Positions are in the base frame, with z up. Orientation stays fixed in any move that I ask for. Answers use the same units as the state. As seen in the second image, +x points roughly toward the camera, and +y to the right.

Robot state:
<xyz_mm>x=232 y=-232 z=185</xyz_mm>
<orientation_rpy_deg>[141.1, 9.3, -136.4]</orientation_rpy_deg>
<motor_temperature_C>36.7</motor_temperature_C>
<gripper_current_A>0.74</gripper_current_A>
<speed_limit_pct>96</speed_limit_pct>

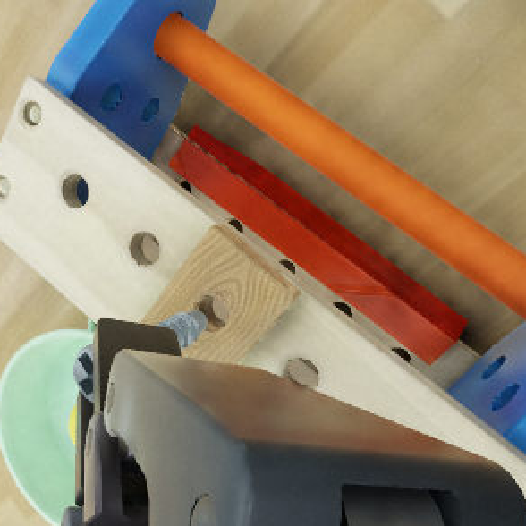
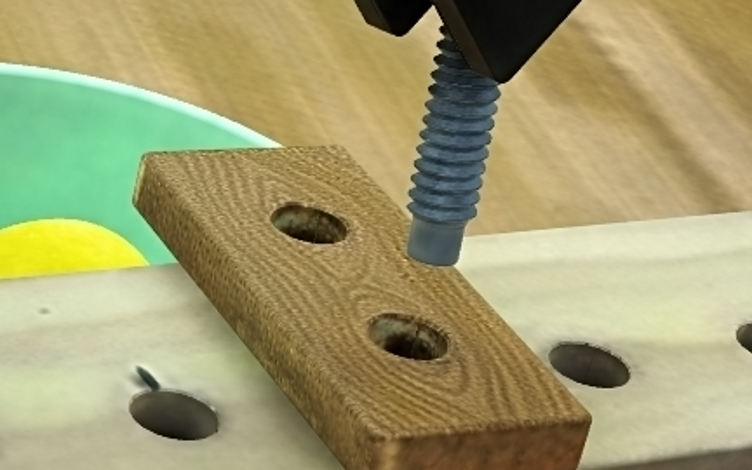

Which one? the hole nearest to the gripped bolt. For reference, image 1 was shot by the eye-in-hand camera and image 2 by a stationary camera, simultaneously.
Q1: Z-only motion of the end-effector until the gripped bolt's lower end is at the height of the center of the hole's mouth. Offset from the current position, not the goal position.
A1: x=0 y=0 z=-15
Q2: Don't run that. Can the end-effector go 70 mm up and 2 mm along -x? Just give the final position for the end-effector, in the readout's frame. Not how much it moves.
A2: x=230 y=-232 z=255
